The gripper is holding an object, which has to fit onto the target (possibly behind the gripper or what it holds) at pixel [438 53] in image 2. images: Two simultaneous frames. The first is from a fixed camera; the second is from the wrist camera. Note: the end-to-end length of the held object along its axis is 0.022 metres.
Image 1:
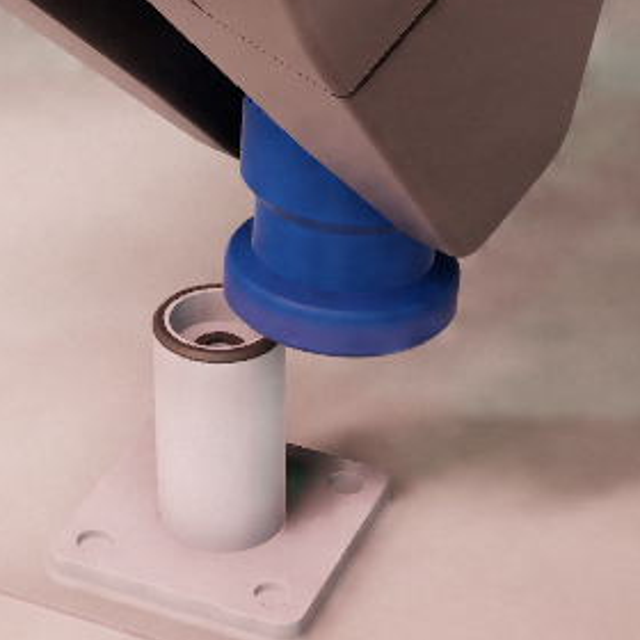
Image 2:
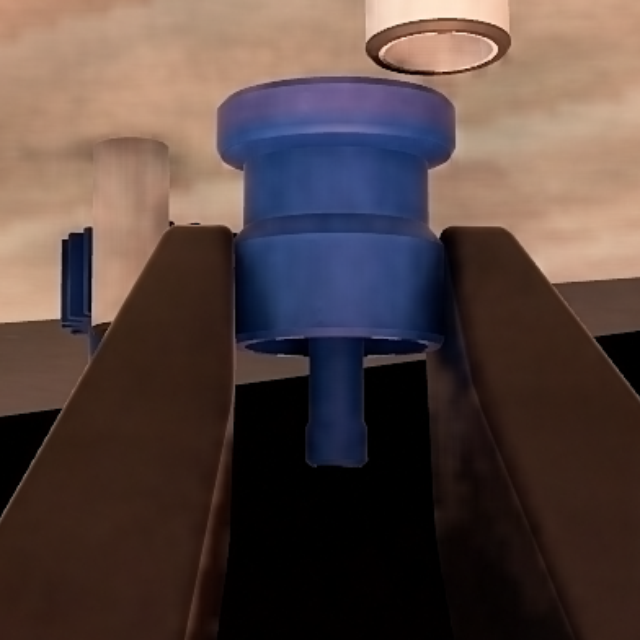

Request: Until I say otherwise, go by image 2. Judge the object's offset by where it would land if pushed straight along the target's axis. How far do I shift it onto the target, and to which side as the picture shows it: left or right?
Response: 6.2 mm to the right

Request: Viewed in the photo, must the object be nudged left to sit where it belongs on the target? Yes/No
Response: No

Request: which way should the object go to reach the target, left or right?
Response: right

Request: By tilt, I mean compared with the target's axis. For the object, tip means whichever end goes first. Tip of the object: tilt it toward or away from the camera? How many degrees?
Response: Away, 5°

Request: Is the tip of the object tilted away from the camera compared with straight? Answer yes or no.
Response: no

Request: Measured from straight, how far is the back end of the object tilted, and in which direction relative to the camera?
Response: 5°, away from the camera

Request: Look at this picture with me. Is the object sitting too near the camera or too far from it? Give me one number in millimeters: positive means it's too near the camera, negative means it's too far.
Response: -4.1 mm

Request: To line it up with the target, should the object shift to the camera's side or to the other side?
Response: the camera's side
